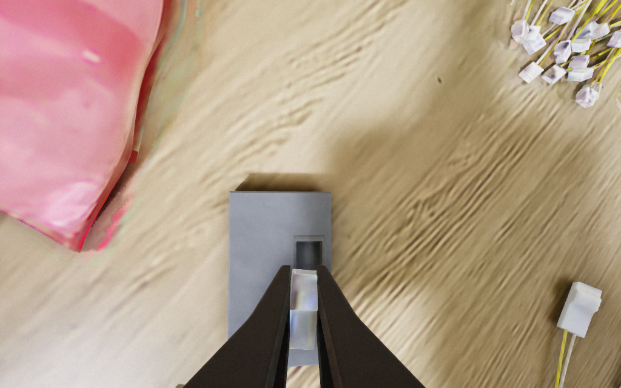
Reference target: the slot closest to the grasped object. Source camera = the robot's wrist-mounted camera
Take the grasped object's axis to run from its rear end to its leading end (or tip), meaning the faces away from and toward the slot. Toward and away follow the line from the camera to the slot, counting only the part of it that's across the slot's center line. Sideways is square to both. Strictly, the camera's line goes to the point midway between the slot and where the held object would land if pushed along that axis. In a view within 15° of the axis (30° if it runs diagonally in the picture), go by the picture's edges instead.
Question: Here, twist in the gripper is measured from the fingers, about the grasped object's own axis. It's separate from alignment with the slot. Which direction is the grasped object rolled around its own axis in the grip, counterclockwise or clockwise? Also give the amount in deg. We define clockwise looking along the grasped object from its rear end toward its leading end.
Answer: Clockwise, 6.2 deg
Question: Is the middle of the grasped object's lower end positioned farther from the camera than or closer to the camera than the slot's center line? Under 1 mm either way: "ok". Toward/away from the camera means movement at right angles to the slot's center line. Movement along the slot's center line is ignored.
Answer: Farther
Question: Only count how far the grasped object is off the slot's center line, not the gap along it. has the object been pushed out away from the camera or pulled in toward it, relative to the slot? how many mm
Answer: pushed out away from the camera, 4.3 mm
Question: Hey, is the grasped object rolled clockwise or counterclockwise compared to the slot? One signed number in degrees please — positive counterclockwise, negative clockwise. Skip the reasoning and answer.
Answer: -6.2
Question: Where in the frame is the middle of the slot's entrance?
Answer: [309, 273]
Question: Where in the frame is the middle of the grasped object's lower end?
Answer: [301, 304]
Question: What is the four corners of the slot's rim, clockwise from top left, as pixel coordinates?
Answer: [296, 241], [322, 240], [322, 304], [295, 306]
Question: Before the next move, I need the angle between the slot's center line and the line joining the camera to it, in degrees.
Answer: 15.7 deg
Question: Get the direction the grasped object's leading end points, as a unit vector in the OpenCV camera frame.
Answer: [-0.13, 0.01, 0.99]
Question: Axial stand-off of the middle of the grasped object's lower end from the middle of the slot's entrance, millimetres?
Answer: 16.3 mm
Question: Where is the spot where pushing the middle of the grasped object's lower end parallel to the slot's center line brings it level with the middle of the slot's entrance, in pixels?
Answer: [296, 291]
